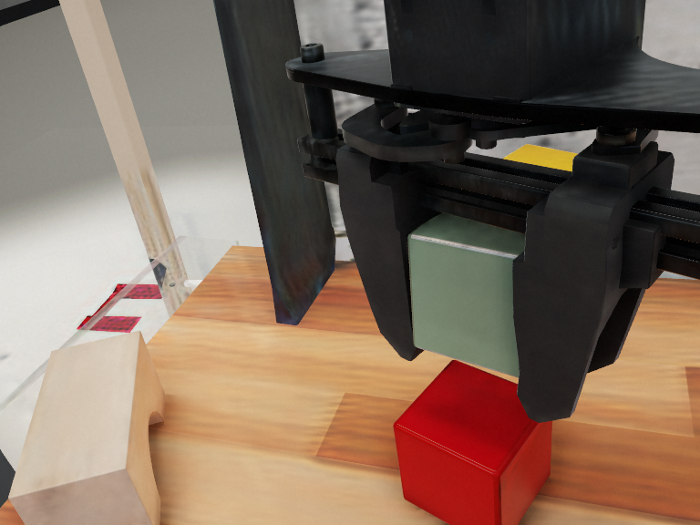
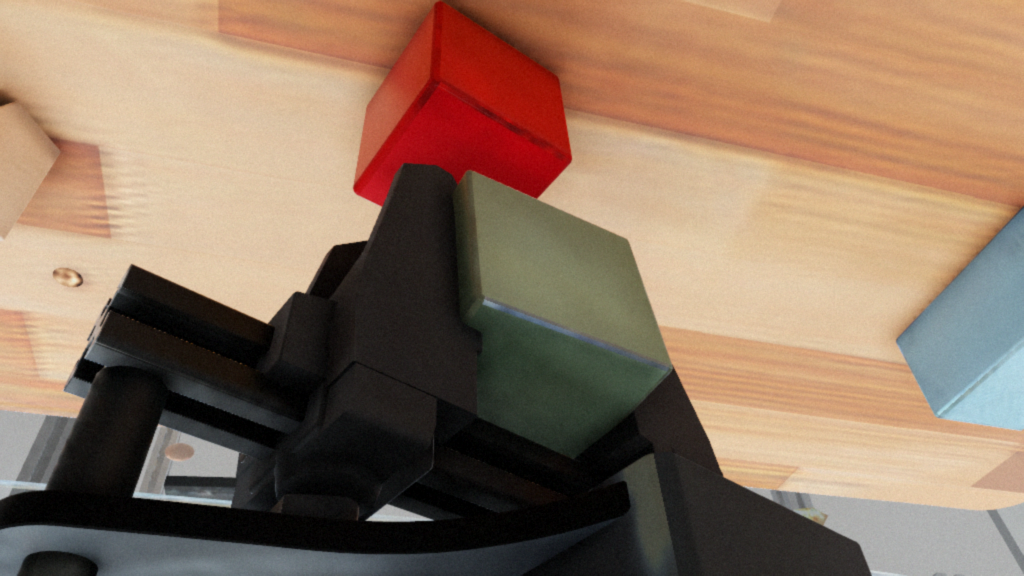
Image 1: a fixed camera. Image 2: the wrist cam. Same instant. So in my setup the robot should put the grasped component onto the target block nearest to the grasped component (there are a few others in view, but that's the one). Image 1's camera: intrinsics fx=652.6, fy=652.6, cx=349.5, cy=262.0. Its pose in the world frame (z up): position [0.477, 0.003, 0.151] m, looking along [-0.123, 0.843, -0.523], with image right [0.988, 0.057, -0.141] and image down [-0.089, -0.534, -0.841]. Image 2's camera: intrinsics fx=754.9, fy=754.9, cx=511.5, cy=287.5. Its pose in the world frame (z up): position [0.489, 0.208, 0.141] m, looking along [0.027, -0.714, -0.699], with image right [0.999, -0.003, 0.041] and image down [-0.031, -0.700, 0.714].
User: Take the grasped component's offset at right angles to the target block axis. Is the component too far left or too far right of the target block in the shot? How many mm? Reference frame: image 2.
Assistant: Right, 7.1 mm
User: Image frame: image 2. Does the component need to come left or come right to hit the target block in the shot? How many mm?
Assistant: Left, 7.1 mm
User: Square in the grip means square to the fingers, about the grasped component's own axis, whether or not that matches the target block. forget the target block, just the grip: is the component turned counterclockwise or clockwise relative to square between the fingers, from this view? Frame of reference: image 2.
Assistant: counterclockwise
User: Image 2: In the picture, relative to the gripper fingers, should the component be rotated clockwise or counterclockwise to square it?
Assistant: It should be rotated clockwise.
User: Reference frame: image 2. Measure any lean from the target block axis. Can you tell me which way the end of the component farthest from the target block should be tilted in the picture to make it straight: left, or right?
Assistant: Left
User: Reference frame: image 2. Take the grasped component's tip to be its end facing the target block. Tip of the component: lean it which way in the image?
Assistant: Right
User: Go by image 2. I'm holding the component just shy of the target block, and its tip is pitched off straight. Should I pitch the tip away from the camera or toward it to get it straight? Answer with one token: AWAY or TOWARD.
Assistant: TOWARD
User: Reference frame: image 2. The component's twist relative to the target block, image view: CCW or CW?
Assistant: CCW
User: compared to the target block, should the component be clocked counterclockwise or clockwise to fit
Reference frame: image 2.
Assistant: clockwise
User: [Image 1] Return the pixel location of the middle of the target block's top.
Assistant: (472, 409)
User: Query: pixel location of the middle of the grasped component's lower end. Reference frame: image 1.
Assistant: (499, 331)
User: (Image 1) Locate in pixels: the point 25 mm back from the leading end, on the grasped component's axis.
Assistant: (501, 233)
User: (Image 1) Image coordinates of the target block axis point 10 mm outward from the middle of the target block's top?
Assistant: (470, 379)
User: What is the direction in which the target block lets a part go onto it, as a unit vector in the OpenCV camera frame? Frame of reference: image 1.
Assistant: [0.14, 0.84, 0.52]
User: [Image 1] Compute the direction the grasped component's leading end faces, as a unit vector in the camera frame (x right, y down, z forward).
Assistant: [0.09, 0.89, 0.45]
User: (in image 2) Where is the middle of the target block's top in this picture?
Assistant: (461, 178)
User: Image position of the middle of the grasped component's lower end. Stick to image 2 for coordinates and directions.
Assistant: (504, 271)
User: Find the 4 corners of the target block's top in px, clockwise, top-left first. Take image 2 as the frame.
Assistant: (433, 76), (576, 161), (484, 260), (349, 195)
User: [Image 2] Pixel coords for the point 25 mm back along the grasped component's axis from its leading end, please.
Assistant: (519, 388)
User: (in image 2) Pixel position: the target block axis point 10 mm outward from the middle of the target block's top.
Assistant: (461, 213)
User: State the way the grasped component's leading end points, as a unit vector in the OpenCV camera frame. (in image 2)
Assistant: [-0.09, -0.65, 0.76]
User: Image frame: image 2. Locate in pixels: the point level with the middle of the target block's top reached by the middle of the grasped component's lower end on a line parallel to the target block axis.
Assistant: (500, 178)
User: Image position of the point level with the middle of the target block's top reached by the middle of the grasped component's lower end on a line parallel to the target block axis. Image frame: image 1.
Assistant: (501, 408)
